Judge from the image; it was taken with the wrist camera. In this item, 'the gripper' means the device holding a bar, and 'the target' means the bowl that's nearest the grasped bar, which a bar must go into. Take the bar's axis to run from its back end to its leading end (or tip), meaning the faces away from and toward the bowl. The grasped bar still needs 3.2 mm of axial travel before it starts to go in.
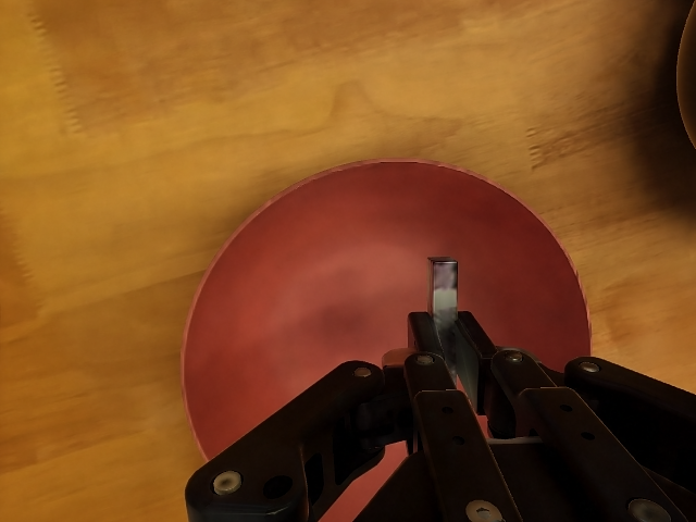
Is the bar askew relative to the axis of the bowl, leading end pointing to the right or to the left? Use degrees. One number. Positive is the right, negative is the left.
4
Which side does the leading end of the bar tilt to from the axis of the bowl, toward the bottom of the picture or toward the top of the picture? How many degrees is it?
1° down
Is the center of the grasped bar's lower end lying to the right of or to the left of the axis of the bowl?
Right
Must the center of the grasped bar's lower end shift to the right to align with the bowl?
No
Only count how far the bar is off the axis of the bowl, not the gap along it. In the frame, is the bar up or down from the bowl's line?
It's up from the line in the frame.
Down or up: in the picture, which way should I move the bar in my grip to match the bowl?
down
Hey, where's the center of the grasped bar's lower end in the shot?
(438, 327)
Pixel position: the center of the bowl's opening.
(396, 372)
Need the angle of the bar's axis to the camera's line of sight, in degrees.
22
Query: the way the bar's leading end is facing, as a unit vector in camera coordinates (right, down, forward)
[-0.02, -0.15, 0.99]
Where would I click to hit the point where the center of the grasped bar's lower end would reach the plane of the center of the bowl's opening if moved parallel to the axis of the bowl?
(436, 325)
